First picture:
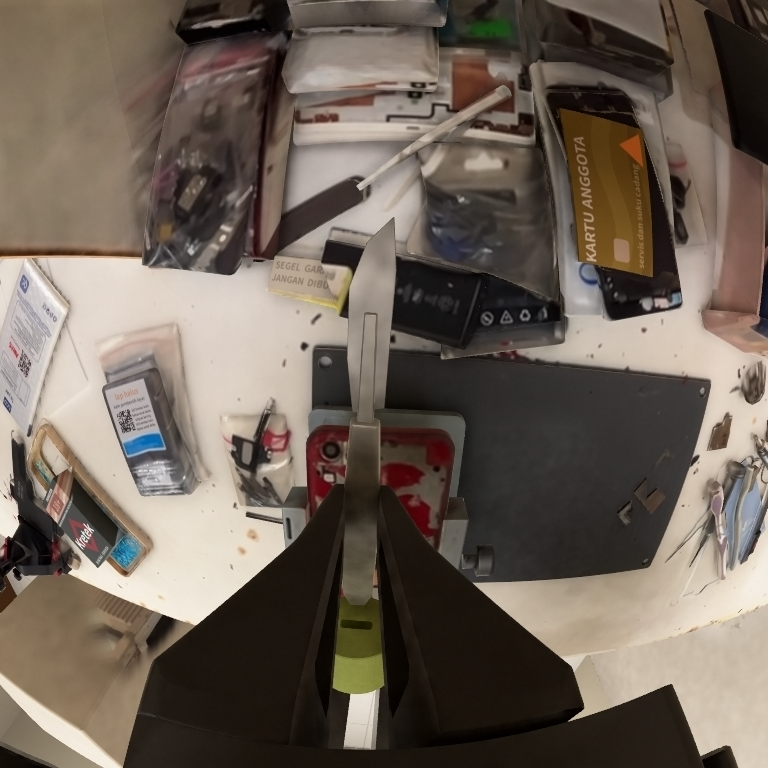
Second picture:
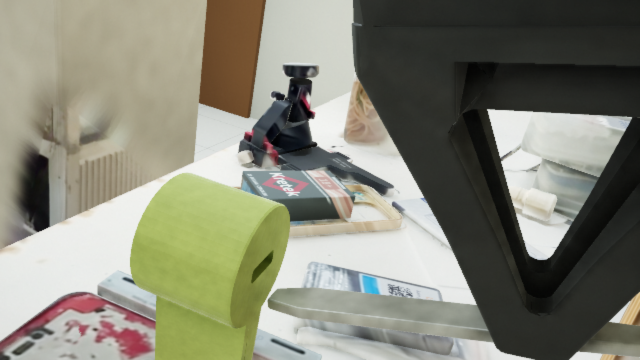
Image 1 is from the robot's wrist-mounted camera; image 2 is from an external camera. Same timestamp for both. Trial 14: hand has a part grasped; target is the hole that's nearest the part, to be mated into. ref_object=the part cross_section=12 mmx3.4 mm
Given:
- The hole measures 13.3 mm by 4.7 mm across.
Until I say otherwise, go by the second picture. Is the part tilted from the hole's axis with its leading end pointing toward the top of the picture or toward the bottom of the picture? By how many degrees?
13 degrees down
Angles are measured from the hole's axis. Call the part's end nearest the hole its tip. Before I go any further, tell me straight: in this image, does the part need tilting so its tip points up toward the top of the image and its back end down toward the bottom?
Yes
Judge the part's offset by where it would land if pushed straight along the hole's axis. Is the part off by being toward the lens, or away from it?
Away from the lens, 6 mm.
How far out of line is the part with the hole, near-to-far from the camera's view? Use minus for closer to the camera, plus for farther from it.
+6 mm
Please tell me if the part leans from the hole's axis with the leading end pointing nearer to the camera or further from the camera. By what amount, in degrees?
13 degrees further
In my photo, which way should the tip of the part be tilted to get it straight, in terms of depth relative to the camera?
Toward the camera
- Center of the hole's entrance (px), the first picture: [356, 624]
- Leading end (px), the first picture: [357, 602]
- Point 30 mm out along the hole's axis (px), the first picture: [357, 574]
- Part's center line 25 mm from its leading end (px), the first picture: [358, 575]
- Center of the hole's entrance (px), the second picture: [262, 266]
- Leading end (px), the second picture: [271, 298]
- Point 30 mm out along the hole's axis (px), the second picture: [364, 305]
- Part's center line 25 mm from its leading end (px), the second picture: [355, 307]
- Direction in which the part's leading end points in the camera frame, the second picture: [-0.92, -0.01, 0.39]
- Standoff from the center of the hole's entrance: 0.4 cm
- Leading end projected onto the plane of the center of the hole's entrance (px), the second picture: [259, 293]
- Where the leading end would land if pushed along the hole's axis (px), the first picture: [357, 608]
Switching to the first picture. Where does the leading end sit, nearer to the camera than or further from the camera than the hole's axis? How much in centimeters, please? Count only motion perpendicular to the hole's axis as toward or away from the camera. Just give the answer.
1.0 cm further
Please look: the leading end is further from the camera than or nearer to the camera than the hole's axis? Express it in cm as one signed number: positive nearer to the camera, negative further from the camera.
-1.0
